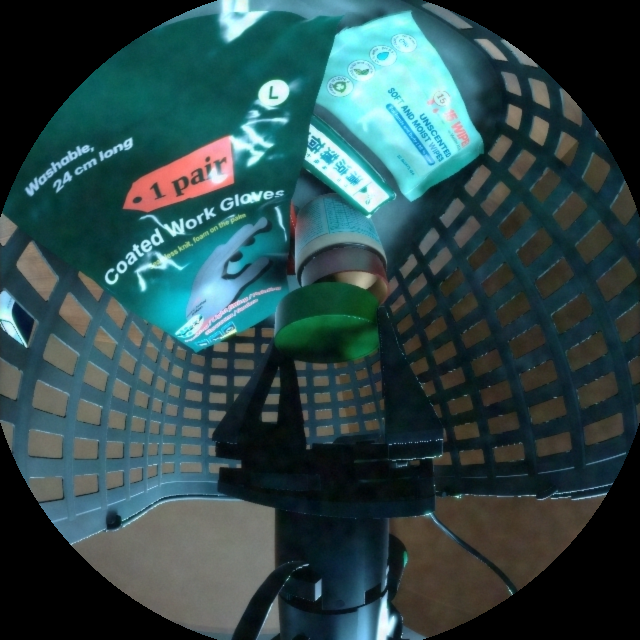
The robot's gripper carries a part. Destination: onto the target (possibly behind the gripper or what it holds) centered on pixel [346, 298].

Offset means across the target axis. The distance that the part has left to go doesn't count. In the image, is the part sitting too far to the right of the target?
No
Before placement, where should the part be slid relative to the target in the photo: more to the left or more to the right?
It should be slid more to the right.
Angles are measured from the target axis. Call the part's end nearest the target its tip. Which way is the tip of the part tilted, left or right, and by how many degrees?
Right, 3 degrees
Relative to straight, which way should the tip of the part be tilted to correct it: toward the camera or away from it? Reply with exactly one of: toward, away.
toward
